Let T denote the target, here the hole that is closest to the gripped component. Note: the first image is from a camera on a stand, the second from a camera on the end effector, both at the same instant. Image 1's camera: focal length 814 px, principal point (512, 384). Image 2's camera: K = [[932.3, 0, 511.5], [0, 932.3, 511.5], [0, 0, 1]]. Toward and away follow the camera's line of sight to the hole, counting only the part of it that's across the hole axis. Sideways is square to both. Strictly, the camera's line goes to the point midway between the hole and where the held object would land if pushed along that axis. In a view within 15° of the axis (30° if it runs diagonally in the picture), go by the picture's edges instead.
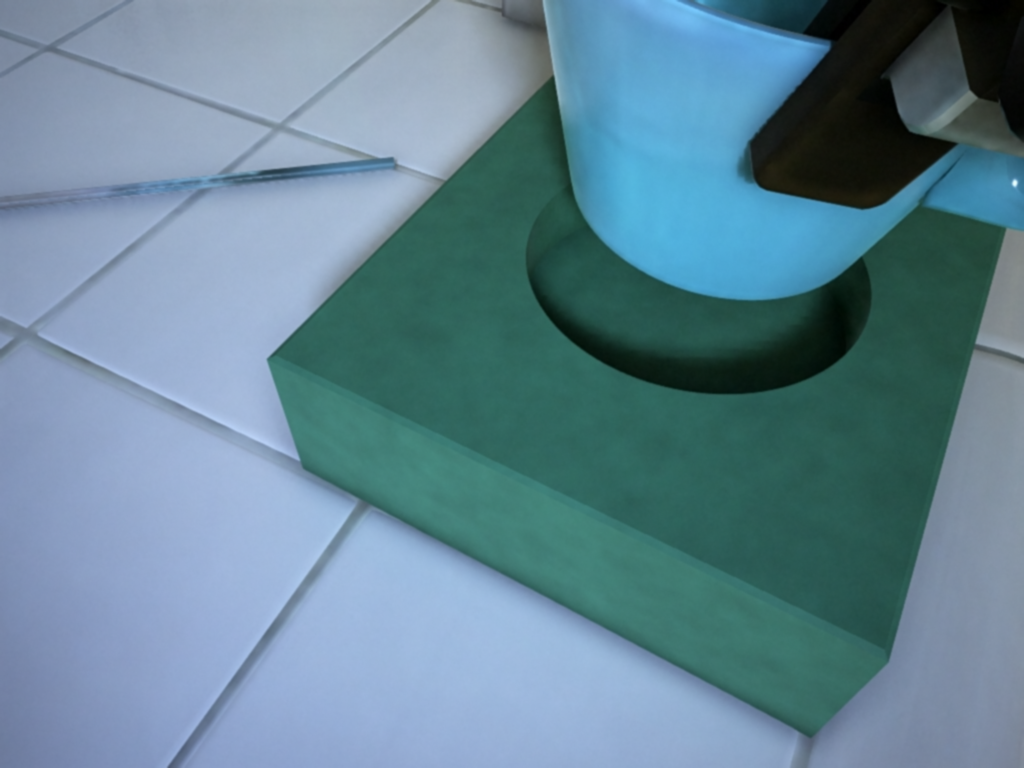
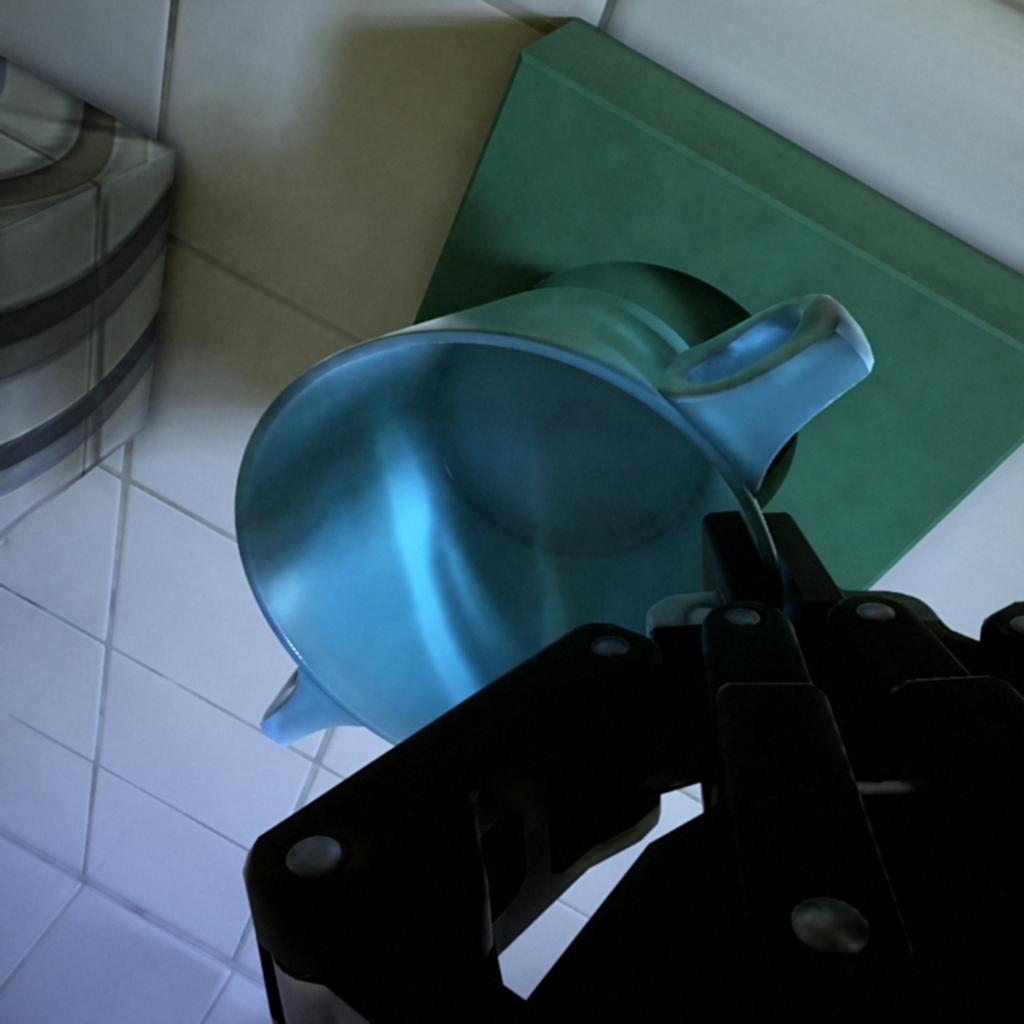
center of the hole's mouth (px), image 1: (695, 260)
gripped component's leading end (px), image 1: (717, 191)
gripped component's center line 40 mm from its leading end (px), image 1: (774, 25)
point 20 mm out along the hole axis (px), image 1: (714, 188)
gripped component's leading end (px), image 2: (572, 423)
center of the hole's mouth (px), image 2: (628, 418)
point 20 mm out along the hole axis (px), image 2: (605, 462)
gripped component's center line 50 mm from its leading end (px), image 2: (513, 547)
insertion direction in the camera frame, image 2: [0.34, -0.56, 0.75]
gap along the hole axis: 11.5 mm
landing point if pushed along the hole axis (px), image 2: (586, 399)
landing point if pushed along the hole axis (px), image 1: (707, 231)

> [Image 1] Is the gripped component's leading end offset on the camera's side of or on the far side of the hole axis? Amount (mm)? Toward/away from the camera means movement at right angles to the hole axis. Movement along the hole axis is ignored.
far side, 10.8 mm

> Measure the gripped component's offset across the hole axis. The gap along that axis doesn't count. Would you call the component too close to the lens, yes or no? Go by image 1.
No

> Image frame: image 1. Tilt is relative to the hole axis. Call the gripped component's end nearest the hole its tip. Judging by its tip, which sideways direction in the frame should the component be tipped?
Right

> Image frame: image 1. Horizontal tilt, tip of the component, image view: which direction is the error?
Left

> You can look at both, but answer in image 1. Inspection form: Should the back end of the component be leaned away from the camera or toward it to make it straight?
The back end should be leaned 3° away from the camera.

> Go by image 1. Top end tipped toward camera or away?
toward
